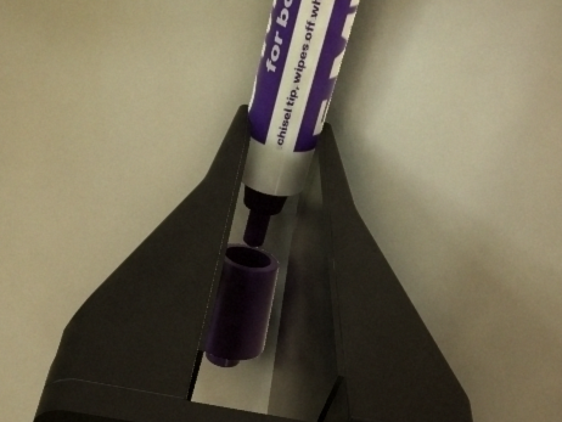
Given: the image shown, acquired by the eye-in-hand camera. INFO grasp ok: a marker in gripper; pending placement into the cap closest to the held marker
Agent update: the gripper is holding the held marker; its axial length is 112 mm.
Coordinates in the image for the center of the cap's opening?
(247, 256)
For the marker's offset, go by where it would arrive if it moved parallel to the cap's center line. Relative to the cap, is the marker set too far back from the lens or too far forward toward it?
Too far back from the lens, 3.3 mm.
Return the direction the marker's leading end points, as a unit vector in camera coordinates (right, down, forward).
[-0.23, 0.82, 0.52]
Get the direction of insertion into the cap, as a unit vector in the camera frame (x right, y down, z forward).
[-0.23, 0.90, 0.37]
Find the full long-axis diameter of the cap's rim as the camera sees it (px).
48
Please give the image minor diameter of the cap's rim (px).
19
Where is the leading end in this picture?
(251, 247)
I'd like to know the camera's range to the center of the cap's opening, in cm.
18.8 cm
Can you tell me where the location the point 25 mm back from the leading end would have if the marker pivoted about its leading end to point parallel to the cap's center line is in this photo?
(276, 148)
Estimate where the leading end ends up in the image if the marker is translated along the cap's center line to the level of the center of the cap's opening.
(250, 252)
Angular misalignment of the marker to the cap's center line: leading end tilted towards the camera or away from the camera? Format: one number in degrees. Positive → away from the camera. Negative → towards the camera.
10
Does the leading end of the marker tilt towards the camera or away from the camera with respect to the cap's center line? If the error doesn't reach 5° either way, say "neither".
Away
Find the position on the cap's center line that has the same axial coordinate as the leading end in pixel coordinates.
(248, 252)
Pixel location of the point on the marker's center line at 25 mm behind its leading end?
(275, 155)
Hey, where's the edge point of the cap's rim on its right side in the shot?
(271, 262)
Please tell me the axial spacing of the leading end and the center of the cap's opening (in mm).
1.2
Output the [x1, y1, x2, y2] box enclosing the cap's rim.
[224, 246, 270, 267]
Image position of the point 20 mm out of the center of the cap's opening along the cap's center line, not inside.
(267, 177)
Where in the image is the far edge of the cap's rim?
(250, 248)
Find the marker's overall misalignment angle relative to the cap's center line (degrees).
10
